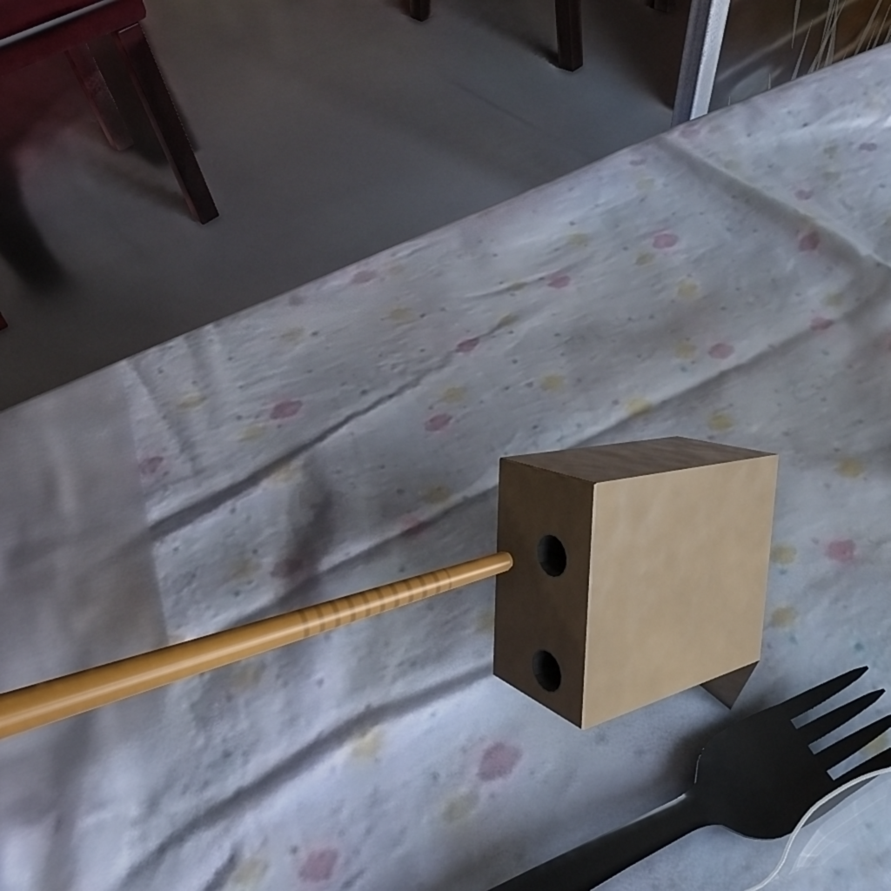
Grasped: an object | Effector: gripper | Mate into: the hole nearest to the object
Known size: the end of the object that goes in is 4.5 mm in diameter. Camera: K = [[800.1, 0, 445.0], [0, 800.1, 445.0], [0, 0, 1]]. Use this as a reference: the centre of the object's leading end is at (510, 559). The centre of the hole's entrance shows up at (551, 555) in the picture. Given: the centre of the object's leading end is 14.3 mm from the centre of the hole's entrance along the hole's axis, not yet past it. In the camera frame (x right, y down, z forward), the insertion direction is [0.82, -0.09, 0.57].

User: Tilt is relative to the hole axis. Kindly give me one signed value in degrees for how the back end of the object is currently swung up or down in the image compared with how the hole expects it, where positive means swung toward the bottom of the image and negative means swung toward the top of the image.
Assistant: +4°

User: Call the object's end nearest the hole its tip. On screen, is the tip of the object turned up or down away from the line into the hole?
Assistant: up

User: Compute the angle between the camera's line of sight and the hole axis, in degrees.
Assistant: 49°

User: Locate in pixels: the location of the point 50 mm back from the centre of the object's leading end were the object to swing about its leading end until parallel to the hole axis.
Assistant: (256, 613)

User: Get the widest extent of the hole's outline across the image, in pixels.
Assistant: 43 px

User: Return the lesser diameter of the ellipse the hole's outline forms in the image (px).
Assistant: 27 px

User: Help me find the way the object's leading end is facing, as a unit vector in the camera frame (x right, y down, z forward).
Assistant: [0.86, -0.18, 0.48]

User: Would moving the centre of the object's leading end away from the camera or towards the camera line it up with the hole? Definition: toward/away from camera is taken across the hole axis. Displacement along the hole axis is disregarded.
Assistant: away

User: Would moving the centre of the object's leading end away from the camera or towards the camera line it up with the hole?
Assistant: away

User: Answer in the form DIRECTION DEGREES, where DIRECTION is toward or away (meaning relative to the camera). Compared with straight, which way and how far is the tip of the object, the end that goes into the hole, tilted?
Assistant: toward 6

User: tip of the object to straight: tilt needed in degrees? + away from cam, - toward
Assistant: +6°

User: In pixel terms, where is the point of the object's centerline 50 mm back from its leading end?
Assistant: (250, 639)

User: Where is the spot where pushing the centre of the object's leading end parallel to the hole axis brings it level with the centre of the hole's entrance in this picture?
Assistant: (566, 547)

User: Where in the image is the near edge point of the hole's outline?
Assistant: (565, 552)
